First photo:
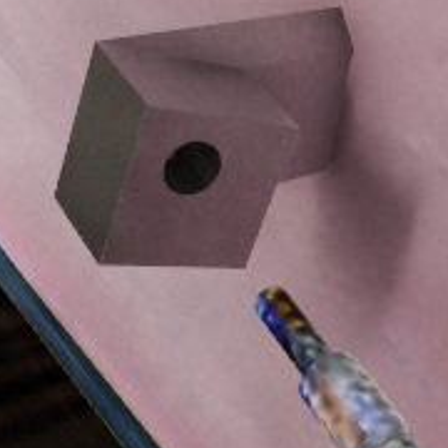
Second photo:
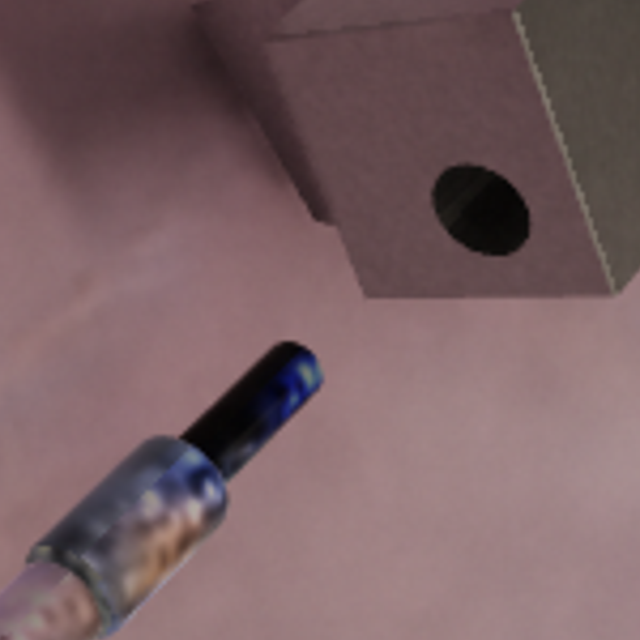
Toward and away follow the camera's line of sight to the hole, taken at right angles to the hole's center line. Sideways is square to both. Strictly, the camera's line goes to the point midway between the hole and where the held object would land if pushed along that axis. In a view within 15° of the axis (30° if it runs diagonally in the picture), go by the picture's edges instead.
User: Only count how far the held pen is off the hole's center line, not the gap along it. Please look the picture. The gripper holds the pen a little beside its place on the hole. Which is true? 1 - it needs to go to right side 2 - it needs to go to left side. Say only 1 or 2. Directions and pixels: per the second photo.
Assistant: 1
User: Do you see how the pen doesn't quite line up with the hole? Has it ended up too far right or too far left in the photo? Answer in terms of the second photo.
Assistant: It's ended up too far left.
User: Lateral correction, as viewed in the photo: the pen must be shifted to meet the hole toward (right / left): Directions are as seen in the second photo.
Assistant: Right
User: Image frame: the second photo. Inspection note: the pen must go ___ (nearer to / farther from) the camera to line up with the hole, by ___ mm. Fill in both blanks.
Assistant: Farther from, 3.2 mm
